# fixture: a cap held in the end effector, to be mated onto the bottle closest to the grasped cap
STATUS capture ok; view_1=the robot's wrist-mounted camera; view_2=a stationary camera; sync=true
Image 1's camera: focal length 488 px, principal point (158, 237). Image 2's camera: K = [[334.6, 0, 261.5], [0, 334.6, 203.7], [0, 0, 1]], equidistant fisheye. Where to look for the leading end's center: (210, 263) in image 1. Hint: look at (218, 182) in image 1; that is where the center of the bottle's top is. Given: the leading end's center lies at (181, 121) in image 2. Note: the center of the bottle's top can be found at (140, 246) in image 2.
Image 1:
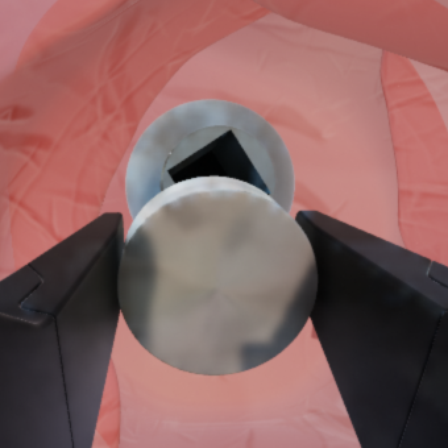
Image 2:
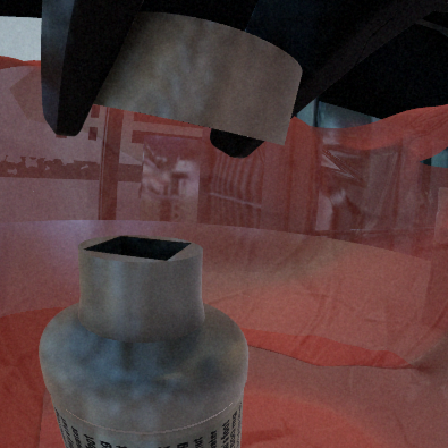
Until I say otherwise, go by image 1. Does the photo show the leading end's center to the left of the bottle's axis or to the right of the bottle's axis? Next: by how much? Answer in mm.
Left, 4.9 mm

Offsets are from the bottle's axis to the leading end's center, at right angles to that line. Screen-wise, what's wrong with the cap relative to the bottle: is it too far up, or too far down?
It's too far down on the screen.

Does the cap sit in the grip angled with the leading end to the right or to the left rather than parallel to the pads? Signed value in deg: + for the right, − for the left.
0

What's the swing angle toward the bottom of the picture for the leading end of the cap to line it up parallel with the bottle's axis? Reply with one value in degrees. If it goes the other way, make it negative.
12

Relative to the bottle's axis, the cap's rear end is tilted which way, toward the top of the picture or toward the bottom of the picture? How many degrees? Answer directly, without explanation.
Down, 12°

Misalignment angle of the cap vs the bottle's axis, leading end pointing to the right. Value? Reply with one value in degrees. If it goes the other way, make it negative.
-1

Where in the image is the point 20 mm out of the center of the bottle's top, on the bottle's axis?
(228, 178)

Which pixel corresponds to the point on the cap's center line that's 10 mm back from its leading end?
(215, 280)

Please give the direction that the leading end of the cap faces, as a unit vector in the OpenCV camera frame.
[0.00, -0.28, 0.96]

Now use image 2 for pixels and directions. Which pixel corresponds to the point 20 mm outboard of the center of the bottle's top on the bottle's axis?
(143, 163)

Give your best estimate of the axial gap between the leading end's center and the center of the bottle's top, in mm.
27.9 mm

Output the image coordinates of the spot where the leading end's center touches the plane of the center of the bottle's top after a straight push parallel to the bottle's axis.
(174, 267)

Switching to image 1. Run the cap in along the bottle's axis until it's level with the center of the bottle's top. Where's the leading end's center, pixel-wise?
(200, 251)

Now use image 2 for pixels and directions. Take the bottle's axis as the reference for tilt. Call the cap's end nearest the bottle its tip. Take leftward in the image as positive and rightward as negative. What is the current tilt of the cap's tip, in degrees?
8°

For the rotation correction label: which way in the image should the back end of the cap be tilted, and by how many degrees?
Left, 8°

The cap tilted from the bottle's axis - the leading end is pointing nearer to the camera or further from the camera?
Further

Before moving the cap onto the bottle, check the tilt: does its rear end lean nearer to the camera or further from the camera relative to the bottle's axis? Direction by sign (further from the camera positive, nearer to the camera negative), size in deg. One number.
-10
